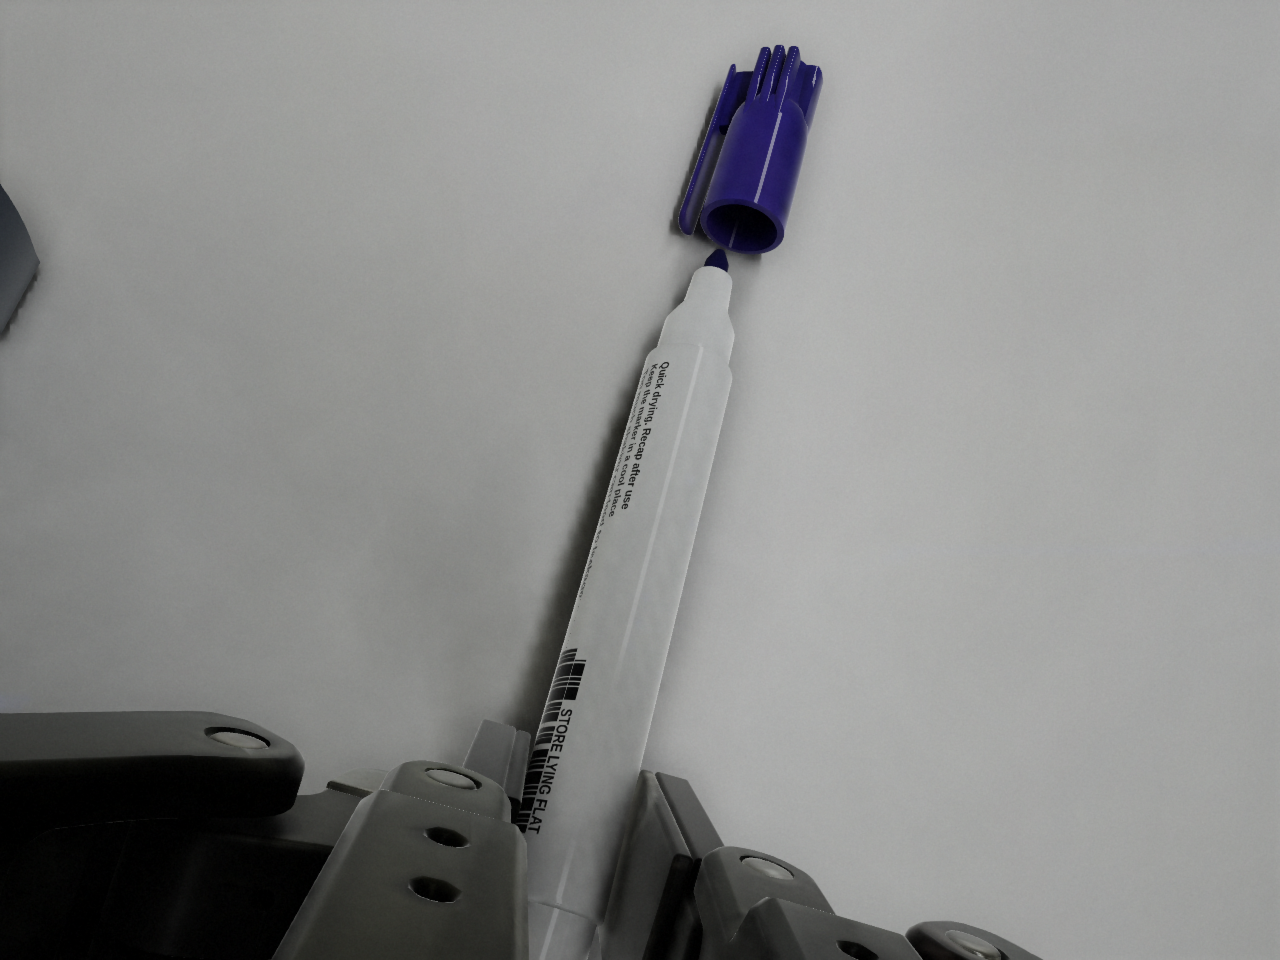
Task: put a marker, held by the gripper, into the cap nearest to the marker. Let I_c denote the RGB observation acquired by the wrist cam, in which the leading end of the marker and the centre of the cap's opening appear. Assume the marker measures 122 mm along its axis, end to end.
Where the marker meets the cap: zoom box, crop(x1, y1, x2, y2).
crop(580, 190, 830, 440)
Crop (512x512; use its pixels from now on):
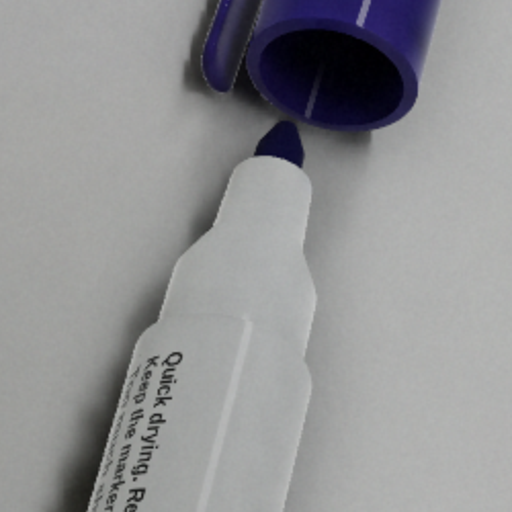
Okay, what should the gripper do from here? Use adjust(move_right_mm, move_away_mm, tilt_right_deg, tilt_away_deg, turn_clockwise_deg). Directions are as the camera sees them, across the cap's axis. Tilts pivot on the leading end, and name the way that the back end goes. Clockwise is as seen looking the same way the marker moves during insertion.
adjust(2.6, -2.5, -1, 9, 0)
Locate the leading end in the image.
(287, 124)
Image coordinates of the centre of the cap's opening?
(331, 78)
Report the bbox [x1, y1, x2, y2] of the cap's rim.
[259, 29, 403, 124]
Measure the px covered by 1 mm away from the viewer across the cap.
6.9
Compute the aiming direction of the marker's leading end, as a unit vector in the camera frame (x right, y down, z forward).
[0.23, -0.83, 0.50]
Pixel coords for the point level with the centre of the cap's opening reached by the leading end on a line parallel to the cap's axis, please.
(298, 87)
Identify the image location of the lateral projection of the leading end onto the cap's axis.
(320, 115)
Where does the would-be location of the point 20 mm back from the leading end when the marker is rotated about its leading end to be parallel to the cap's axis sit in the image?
(232, 312)
